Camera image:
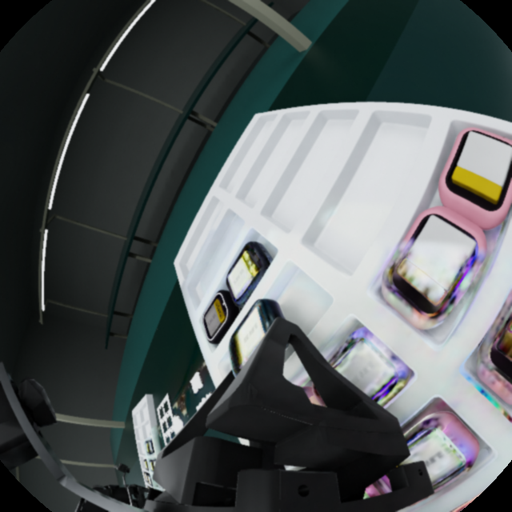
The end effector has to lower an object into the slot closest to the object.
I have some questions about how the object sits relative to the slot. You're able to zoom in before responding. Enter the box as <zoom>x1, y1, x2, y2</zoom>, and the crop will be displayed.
<zoom>150, 190, 430, 470</zoom>
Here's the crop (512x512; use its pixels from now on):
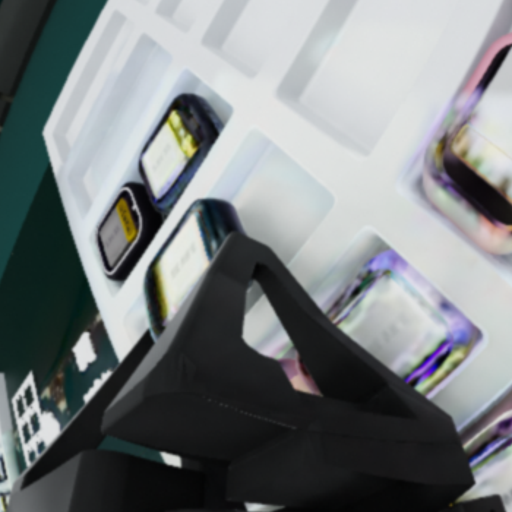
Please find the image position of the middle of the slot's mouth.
[202, 280]
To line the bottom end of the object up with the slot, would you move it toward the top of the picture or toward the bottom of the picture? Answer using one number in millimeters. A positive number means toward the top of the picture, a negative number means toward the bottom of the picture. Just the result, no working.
-0.4
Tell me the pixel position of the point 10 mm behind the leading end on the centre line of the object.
[183, 273]
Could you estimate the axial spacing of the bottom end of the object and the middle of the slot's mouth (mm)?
5.5 mm
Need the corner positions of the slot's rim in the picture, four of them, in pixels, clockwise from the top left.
[254, 119], [338, 201], [156, 405], [120, 319]
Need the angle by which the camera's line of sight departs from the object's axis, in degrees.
58°
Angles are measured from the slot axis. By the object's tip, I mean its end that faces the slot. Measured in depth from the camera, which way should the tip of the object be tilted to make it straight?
Away from the camera
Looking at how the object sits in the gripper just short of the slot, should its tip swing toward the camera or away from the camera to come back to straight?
Its tip should swing 9° away from the camera.
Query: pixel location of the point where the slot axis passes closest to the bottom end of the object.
[191, 279]
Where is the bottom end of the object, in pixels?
[207, 279]
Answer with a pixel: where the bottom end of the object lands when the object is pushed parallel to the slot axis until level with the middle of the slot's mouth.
[219, 279]
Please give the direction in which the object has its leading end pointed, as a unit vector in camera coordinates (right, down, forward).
[0.84, 0.38, 0.39]
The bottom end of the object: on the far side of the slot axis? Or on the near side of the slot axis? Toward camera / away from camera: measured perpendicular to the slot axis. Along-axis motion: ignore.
Near side
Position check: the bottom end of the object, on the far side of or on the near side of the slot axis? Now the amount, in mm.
Near side, 9.0 mm
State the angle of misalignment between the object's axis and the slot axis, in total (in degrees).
14°
